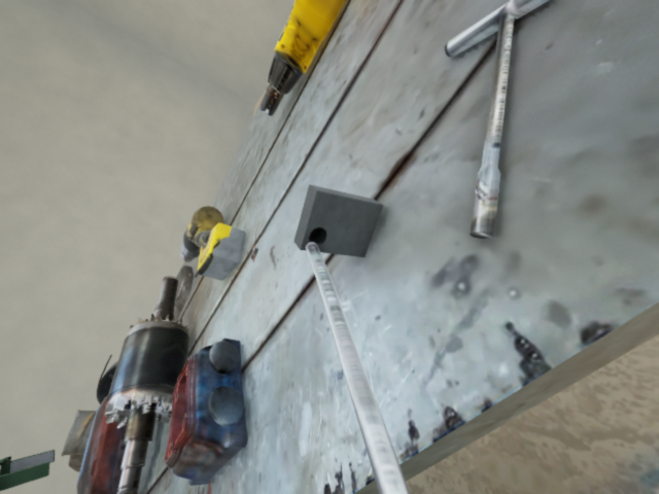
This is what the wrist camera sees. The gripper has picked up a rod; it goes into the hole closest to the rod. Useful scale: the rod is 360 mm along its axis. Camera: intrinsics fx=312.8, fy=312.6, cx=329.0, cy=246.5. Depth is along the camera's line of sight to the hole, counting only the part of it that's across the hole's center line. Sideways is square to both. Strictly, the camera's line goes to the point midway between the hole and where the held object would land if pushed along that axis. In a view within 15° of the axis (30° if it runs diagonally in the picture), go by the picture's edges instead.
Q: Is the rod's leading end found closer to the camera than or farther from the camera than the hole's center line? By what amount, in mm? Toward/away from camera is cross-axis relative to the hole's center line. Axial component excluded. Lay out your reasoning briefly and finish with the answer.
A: Leading end at (311, 247), hole at (318, 236)
Gap along the axis ≈ 4.2 mm
Pushed straight in, it lands at (309, 244)
Its miss has a component of 1.0 px farther from the camera
Scale that way ≈ 1.09 px/mm
Offset = 1.0 / 1.09 = 0.9 mm
Answer: 0.9 mm farther
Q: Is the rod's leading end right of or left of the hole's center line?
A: Left
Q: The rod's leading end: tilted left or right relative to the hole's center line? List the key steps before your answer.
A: Leading end at (311, 247)
50 mm back along its center line: (322, 283)
If it were straight, that would be at (337, 278)
The difference has a component of 14.0 px left
At about 1.56 px/mm, that's 14.0 / 1.56 = 9.0 mm
Its rear end leans asin(9.0 / 50) = 10° that way, so its leading end points right
Answer: Right
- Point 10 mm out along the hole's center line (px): (322, 241)
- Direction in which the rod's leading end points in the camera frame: [-0.19, -0.47, 0.86]
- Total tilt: 11°
